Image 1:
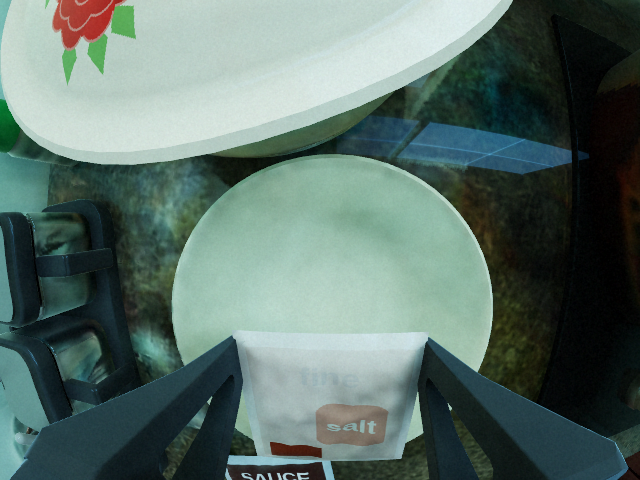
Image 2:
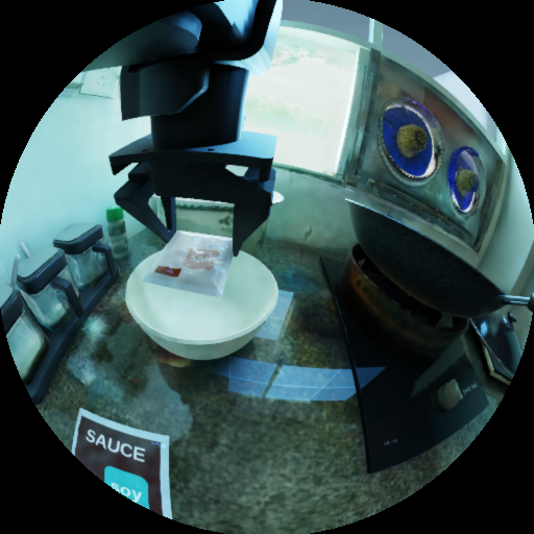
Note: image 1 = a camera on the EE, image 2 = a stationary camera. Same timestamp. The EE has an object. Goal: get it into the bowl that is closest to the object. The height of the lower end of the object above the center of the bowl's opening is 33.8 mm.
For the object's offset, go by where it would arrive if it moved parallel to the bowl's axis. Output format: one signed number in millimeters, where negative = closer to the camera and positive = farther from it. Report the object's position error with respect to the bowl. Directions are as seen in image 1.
19.6
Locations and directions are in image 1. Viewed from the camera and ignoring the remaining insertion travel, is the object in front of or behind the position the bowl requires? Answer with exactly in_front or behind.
behind
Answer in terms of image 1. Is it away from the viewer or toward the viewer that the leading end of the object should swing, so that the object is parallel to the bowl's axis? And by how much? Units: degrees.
away, 12°
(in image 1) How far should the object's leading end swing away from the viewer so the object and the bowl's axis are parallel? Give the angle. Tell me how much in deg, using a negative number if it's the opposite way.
12
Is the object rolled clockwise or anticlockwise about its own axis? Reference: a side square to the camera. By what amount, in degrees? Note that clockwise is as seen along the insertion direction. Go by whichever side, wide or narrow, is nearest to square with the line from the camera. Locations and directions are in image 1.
anticlockwise, 1°
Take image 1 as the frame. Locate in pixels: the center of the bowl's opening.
[330, 333]
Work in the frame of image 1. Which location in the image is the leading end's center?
[329, 410]
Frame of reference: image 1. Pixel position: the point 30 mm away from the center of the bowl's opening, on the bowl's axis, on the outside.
[329, 361]
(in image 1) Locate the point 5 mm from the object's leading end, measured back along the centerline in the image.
[329, 419]
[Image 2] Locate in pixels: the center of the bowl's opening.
[201, 277]
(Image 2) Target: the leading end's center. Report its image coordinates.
[193, 257]
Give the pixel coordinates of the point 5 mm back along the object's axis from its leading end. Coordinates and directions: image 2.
[193, 252]
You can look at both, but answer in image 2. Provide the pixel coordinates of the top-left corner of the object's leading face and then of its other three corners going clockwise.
[176, 230], [238, 239], [221, 297], [142, 281]
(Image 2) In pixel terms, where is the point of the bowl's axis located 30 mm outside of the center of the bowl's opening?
[200, 251]
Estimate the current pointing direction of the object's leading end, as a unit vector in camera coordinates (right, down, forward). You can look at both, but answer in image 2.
[-0.17, 0.72, 0.68]
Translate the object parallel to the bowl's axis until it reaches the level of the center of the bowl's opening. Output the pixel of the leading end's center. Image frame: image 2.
[195, 288]
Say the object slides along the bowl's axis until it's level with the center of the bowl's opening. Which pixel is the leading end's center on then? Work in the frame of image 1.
[331, 370]
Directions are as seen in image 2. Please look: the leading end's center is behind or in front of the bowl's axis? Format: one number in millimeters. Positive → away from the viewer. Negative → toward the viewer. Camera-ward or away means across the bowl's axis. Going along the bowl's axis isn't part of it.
-18.5
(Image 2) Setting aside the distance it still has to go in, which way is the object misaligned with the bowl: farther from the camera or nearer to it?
Nearer
